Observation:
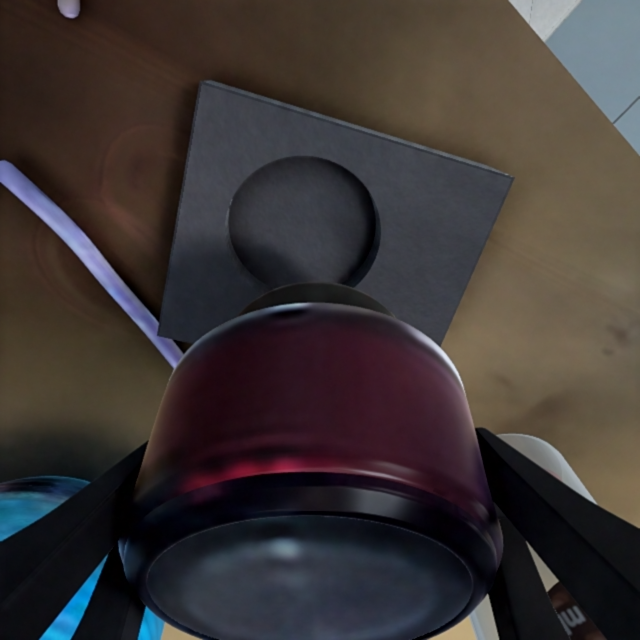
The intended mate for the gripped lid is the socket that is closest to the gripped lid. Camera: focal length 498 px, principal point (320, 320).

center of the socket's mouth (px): (303, 235)
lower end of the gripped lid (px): (317, 346)
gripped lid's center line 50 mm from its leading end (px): (313, 517)
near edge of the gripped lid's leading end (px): (307, 277)
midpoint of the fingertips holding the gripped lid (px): (316, 454)
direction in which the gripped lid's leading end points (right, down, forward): [0.01, -0.64, 0.77]
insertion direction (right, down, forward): [-0.06, -0.43, 0.90]
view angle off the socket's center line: 16°
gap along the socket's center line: 38.1 mm
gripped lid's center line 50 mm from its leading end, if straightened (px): (332, 477)
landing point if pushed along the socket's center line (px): (311, 293)
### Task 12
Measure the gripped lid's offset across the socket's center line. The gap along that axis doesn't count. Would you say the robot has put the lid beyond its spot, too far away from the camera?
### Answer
Yes
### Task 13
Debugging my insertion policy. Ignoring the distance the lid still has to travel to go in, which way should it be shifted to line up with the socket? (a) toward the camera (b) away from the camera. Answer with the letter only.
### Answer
a
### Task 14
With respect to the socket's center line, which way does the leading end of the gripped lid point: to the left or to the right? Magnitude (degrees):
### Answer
right, 5°
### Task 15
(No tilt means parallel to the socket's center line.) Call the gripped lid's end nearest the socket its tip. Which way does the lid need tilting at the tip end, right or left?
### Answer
Left
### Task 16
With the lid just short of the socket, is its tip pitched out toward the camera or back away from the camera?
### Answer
Out toward the camera
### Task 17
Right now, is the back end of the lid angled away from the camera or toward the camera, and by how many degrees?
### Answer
Away from the camera, 13 degrees
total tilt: 14°
